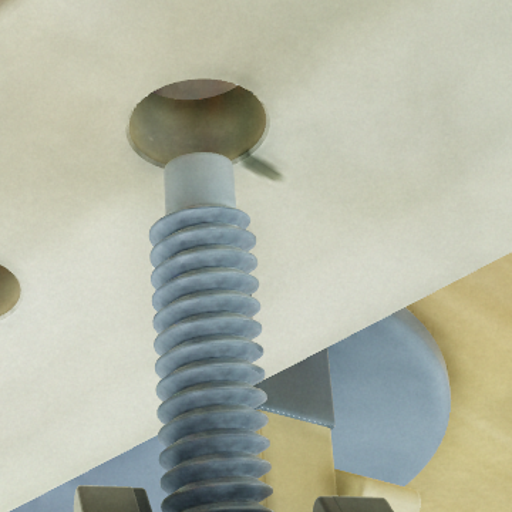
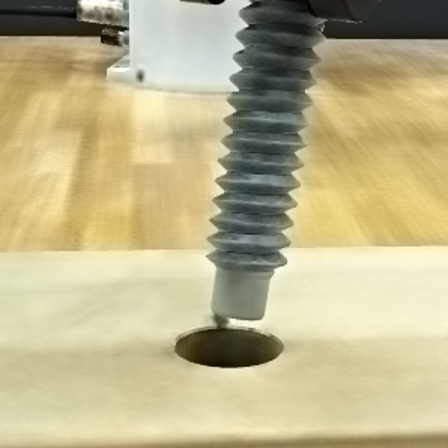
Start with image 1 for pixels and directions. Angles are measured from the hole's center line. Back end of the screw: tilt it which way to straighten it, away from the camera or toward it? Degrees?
Toward the camera, 14°
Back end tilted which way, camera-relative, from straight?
Away from the camera.
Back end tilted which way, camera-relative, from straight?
Away from the camera.
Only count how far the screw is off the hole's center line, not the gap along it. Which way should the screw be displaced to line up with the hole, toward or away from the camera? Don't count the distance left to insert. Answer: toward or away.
toward
